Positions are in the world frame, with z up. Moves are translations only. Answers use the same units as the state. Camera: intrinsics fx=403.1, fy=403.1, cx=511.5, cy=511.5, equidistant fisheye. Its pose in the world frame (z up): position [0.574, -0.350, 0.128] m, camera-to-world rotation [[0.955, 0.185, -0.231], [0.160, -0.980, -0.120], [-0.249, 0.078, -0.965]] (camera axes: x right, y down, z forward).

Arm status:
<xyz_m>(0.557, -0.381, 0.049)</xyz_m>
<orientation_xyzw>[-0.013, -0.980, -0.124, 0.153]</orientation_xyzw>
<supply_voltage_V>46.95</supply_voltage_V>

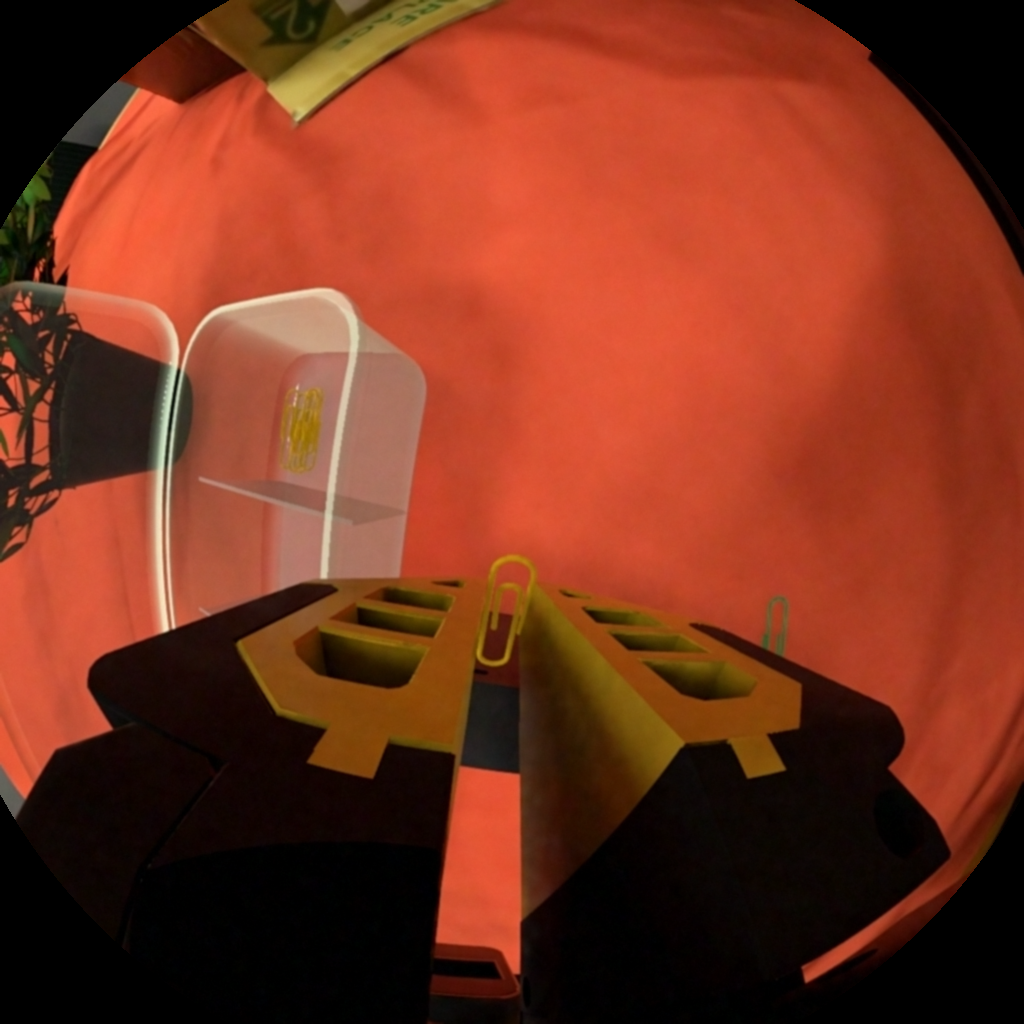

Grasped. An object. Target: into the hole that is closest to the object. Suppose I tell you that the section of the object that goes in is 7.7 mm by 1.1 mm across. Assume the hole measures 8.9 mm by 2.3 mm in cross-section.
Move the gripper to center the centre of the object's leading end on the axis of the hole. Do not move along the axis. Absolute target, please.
(0.552, -0.381, 0.050)
